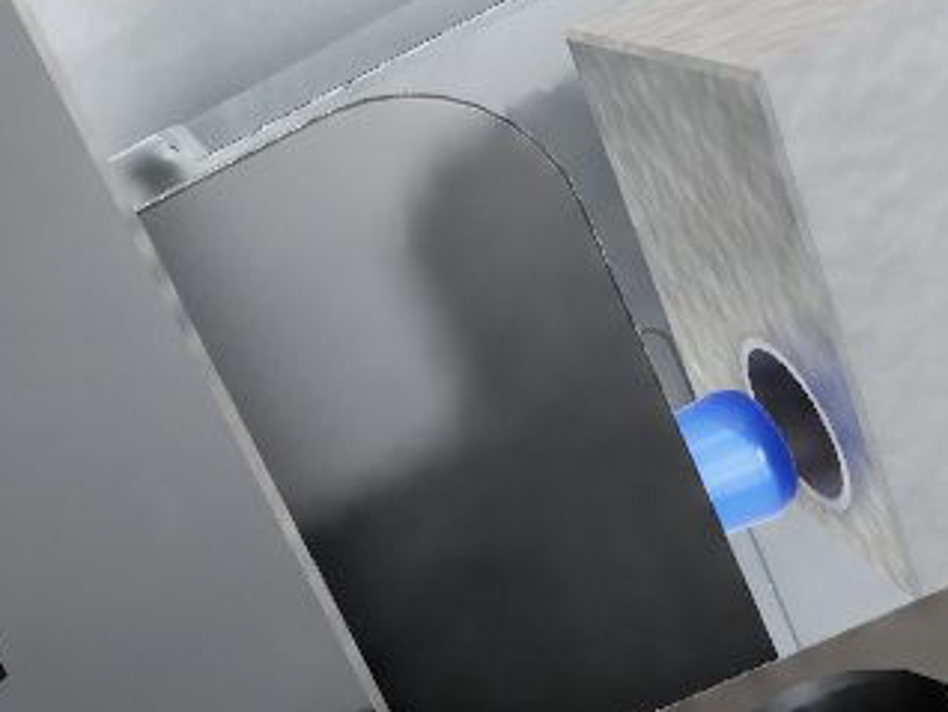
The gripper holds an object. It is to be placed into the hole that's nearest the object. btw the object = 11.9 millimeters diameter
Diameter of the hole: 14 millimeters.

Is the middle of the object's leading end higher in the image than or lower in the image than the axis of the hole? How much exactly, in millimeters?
lower, 0.5 mm

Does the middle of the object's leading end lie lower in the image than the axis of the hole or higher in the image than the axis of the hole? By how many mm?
lower, 0.5 mm

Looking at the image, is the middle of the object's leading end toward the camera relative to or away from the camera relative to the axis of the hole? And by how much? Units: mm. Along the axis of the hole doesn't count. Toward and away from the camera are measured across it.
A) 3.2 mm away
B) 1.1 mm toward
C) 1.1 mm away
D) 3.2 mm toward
A

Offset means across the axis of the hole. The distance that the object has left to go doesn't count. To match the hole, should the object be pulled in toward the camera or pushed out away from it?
Pulled in
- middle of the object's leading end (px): (769,441)
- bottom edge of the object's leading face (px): (801,501)
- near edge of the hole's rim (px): (818,411)
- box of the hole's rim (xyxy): [747, 348, 843, 499]
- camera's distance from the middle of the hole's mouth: 12.0 cm
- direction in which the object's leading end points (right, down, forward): [0.89, -0.44, -0.13]
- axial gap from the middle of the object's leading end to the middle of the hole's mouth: 1.5 mm
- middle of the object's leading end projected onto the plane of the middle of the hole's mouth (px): (785,434)
